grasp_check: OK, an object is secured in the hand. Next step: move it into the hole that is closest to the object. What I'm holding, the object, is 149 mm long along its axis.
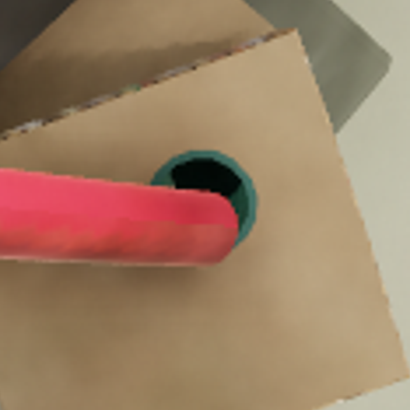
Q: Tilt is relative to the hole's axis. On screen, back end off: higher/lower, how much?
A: Higher, 11°
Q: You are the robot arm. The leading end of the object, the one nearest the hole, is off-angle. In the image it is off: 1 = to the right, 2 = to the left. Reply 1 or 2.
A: 1
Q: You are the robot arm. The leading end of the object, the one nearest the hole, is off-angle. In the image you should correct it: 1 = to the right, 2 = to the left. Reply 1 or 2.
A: 2
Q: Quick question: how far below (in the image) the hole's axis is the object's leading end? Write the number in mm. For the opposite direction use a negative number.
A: 2.6
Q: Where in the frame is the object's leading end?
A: x=205, y=229
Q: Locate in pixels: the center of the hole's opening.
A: x=201, y=204
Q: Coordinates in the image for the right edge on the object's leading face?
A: x=238, y=229
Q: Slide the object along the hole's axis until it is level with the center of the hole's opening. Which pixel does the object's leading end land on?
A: x=206, y=223
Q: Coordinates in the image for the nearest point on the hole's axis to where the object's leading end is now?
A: x=201, y=209
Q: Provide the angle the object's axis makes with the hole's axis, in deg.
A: 35°
